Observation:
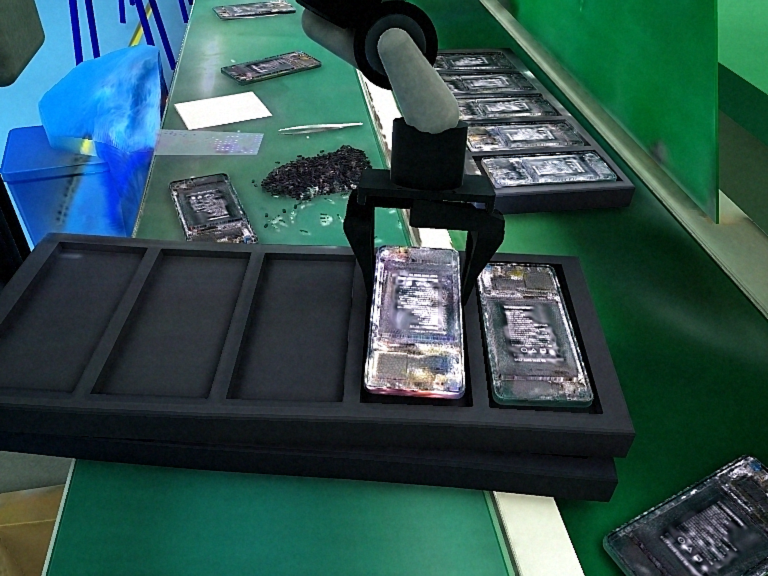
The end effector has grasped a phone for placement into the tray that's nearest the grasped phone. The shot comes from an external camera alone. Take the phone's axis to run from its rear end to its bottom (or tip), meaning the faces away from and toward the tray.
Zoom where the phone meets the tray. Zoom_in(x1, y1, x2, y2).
zoom_in(240, 190, 550, 500)
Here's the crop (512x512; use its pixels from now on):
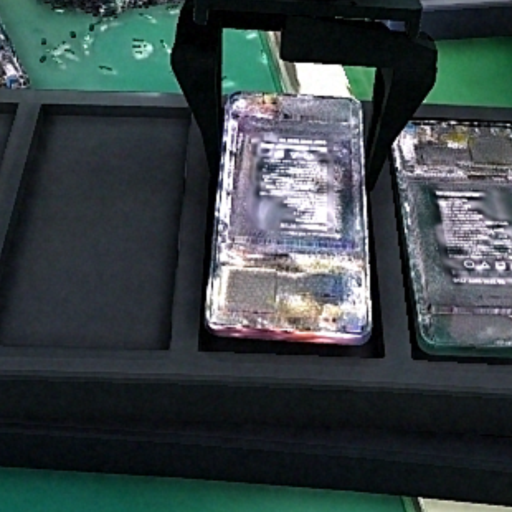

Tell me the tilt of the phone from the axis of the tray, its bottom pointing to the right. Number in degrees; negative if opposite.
0

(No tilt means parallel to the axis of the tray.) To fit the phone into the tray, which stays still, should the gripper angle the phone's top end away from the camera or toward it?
Angle the top end 3 degrees away from the camera.

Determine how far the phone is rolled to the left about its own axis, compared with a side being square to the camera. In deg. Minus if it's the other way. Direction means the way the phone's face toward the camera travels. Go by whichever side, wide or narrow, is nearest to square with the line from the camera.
-3

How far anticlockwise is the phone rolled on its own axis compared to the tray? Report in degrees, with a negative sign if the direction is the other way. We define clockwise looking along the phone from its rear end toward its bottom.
-1

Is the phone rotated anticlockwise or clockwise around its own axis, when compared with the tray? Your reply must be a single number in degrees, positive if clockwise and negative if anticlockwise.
1
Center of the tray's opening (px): [289, 218]
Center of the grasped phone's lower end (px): [290, 208]
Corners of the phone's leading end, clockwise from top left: [226, 98], [360, 107], [371, 347], [202, 336]
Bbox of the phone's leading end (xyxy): [202, 98, 371, 347]
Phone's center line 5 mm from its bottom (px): [291, 201]
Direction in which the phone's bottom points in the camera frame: [-0.03, 0.73, 0.68]
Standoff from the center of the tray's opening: 6.6 mm
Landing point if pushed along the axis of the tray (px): [289, 218]
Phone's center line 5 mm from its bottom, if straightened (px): [291, 201]
